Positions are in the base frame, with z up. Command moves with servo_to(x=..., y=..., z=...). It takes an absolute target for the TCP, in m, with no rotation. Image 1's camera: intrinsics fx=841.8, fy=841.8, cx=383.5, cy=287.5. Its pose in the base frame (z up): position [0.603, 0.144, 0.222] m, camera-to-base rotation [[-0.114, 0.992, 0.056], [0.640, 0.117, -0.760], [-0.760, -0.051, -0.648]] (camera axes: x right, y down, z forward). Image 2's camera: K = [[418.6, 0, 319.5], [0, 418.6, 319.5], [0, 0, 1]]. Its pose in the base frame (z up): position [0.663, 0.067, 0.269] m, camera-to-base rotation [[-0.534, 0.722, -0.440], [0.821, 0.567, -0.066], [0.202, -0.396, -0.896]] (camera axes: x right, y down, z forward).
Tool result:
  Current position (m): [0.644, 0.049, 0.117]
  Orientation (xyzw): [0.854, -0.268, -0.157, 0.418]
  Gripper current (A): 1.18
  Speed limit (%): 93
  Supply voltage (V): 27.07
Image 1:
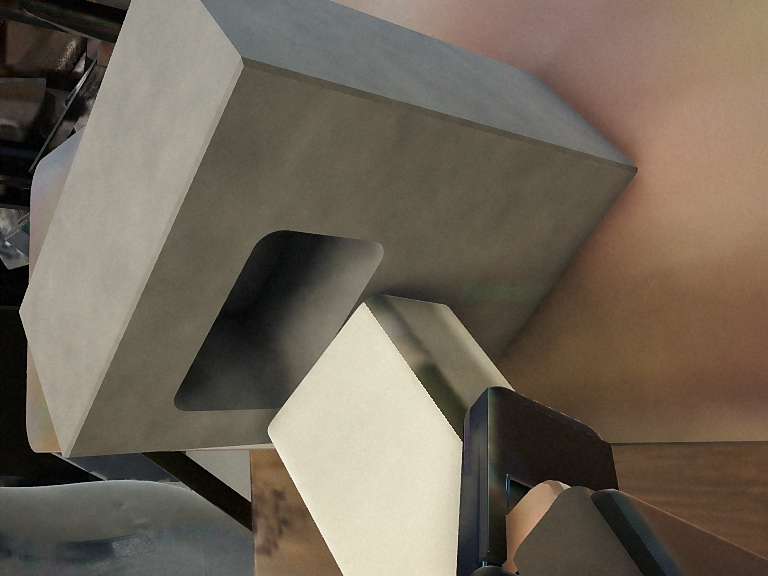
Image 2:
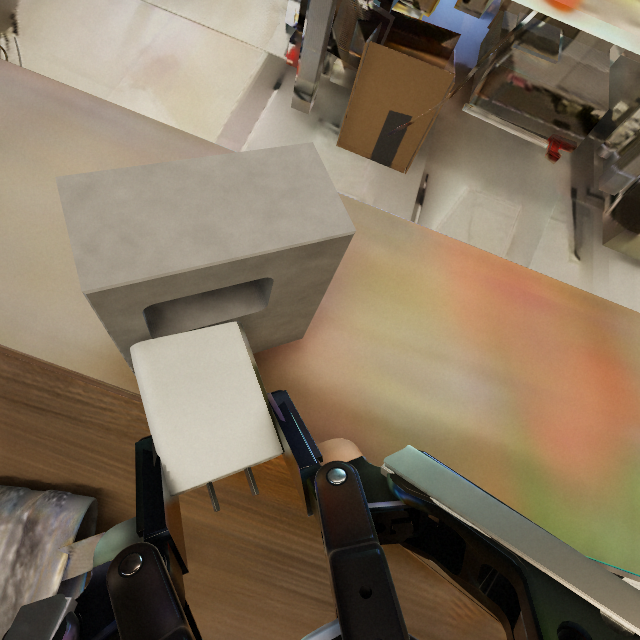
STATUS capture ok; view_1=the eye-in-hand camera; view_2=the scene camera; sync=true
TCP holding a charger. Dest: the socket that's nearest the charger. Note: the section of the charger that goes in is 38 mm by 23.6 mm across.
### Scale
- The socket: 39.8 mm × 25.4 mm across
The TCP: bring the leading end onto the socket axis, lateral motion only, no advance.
servo_to(x=0.636, y=0.054, z=0.139)
